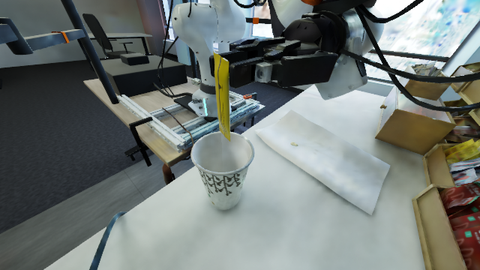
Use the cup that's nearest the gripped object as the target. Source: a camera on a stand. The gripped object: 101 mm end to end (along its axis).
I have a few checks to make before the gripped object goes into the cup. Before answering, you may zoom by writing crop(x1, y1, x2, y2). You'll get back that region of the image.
crop(170, 40, 320, 190)
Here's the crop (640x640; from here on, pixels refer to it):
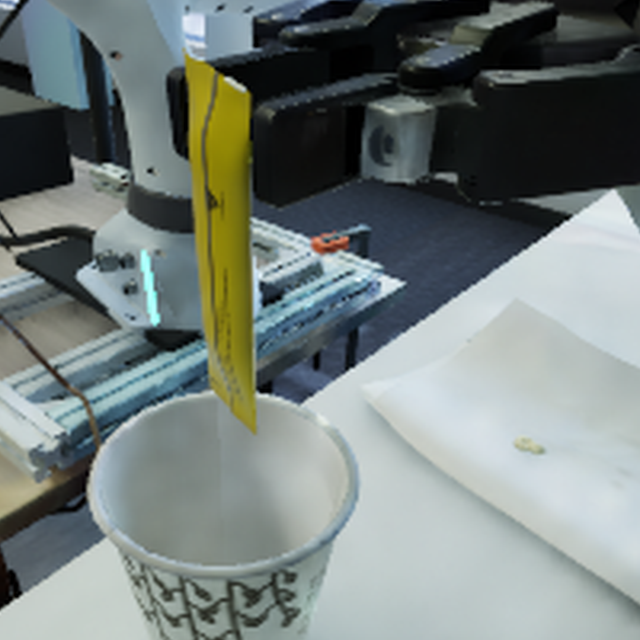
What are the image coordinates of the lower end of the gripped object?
(231, 411)
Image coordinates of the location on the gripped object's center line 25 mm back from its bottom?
(228, 347)
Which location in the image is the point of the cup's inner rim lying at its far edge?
(225, 396)
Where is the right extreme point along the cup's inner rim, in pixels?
(348, 464)
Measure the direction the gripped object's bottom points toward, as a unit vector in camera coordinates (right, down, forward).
[-0.02, 0.77, 0.64]
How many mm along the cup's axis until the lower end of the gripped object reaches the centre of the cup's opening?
21 mm
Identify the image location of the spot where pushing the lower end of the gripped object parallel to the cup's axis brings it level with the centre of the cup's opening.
(232, 460)
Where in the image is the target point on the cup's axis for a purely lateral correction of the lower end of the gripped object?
(225, 419)
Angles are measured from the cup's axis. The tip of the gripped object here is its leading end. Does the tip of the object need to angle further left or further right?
Further left
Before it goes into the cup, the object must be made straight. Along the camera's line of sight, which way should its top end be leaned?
Away from the camera
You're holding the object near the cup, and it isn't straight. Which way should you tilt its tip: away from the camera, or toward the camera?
toward
